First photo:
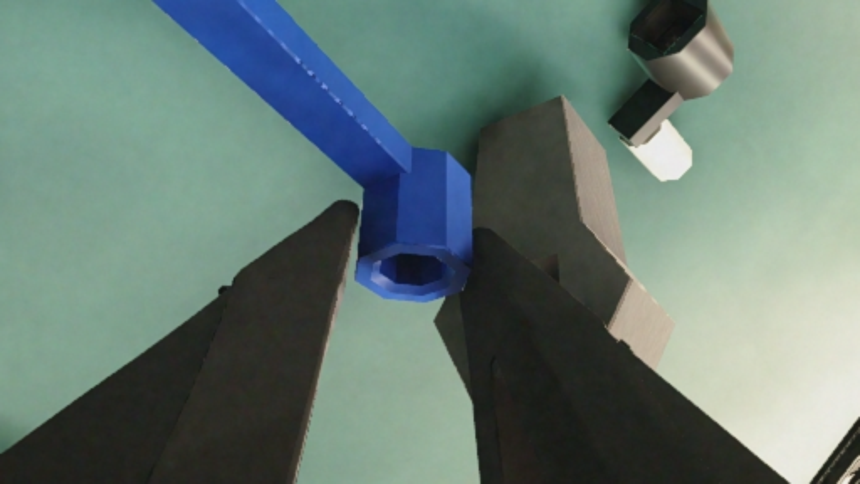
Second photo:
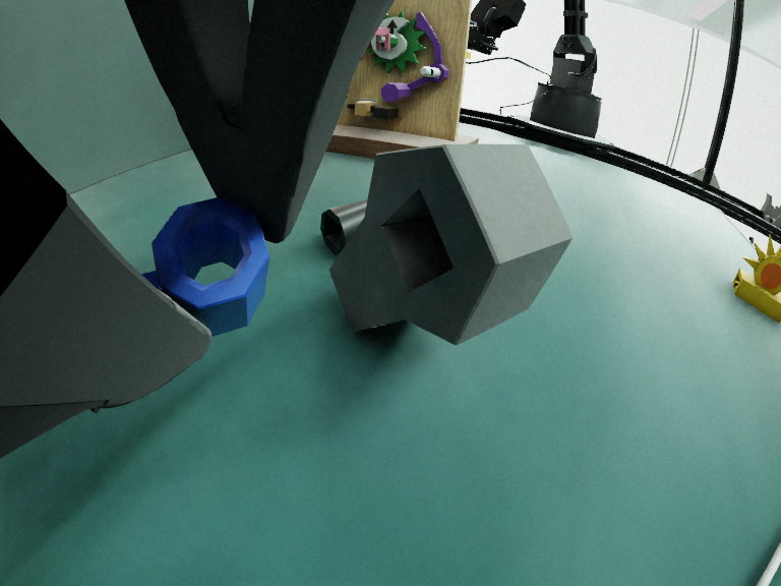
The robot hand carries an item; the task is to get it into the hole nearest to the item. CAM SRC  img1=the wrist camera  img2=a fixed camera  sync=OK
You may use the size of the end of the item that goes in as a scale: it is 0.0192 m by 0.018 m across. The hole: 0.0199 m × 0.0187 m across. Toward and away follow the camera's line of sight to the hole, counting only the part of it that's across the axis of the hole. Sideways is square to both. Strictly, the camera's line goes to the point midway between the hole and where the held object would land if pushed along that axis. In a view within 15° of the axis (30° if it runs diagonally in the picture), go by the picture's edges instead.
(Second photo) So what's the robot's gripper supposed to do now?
Tilt the item's tail end 3° toward the viewer, pivoting on its leading end. Turn it 5° clockwise, as seen from its tail end. Move the item 4.7 mm toward the bottom of the picture and 2.6 mm away from the viewer. Then push it straight in.
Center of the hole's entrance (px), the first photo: (521, 302)
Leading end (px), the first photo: (444, 249)
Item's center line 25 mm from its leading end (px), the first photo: (350, 175)
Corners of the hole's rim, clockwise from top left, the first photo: (486, 271), (557, 253), (561, 338), (485, 350)
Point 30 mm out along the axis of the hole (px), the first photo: (444, 247)
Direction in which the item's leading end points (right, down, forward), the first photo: [0.58, 0.46, 0.68]
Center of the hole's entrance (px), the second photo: (413, 244)
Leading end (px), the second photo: (261, 259)
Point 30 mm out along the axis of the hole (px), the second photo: (289, 277)
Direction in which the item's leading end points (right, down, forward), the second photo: [0.85, -0.27, 0.45]
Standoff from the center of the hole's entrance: 35.0 mm
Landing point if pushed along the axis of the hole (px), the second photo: (415, 222)
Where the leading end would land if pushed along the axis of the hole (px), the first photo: (537, 314)
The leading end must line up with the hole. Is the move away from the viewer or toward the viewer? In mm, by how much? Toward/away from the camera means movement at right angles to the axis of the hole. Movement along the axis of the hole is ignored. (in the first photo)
5.3 mm away
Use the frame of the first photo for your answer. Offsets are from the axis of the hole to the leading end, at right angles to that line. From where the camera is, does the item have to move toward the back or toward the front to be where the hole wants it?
back
